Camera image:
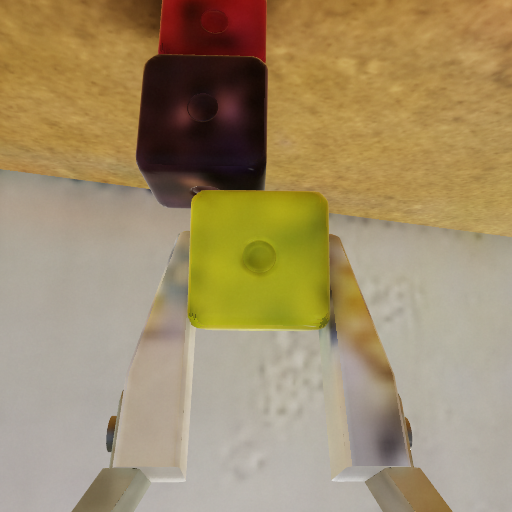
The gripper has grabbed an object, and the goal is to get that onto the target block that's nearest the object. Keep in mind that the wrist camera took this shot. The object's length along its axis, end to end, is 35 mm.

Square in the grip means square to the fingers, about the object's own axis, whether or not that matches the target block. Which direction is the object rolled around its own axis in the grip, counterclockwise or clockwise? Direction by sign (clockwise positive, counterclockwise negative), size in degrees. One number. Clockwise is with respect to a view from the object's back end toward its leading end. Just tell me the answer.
-3

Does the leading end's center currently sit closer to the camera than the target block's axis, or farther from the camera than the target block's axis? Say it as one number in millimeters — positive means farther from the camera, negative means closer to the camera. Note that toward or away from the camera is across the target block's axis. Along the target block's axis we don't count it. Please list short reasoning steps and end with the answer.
Leading end at (259, 206), target block at (205, 192)
Gap along the axis ≈ 5.4 mm
Pushed straight on, it lands at (259, 188)
Its miss has a component of 5.8 px closer to the camera
Scale that way ≈ 1.26 px/mm
Offset = 5.8 / 1.26 = 4.6 mm
Answer: -4.6

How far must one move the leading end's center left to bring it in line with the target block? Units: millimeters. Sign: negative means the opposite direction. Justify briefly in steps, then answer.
Leading end at (259, 206), target block at (205, 192)
Gap along the axis ≈ 5.4 mm
Pushed straight on, it lands at (259, 188)
Its miss has a component of 53.7 px right
Scale that way ≈ 3.38 px/mm
Offset = 53.7 / 3.38 = 15.9 mm
Answer: 15.9

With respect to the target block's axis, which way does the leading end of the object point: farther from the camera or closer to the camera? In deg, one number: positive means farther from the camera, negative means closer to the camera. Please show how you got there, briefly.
If it were straight, the object would be seen about 70° from end-on
It's seen about 74° from end-on
Its back end leans 74 - 70 = 4° farther from the camera, so its leading end points closer to the camera
Answer: -4

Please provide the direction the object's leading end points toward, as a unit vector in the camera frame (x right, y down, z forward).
[0.01, -0.99, 0.17]

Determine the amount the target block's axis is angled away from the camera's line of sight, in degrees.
69 degrees

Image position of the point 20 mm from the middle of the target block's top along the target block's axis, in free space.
(202, 257)
